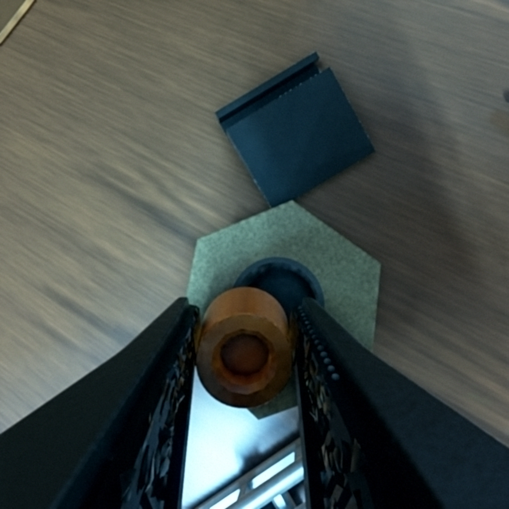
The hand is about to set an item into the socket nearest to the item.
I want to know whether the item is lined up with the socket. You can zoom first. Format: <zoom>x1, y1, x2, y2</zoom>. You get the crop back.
<zoom>140, 210, 390, 460</zoom>
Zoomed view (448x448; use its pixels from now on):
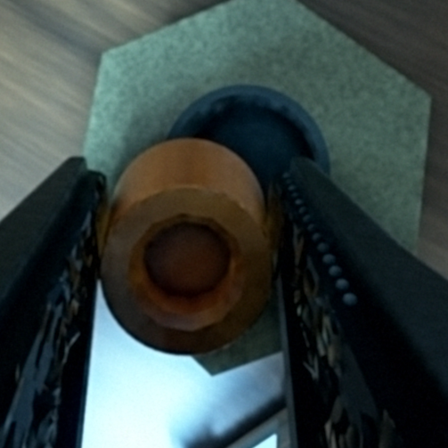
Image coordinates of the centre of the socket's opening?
[243, 167]
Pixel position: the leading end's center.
[188, 214]
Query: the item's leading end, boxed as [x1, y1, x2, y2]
[111, 138, 264, 290]
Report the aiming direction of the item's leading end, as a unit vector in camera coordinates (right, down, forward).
[-0.03, -0.04, 1.00]
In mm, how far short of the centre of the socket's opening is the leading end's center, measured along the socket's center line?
Hard to tell from nearly end-on: roughly 3 to 15 mm. A look from the side would help.
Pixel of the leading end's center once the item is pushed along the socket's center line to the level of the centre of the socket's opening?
[193, 213]
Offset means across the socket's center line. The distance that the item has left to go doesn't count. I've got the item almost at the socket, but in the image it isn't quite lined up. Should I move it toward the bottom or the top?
top
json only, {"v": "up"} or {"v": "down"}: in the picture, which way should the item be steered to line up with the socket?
{"v": "up"}
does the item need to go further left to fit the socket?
no
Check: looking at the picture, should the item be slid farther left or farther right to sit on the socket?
Farther right
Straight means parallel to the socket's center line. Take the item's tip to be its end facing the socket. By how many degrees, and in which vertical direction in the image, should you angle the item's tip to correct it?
14° down
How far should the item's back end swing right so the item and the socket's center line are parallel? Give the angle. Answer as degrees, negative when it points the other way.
-9
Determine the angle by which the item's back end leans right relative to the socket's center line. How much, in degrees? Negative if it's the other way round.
9
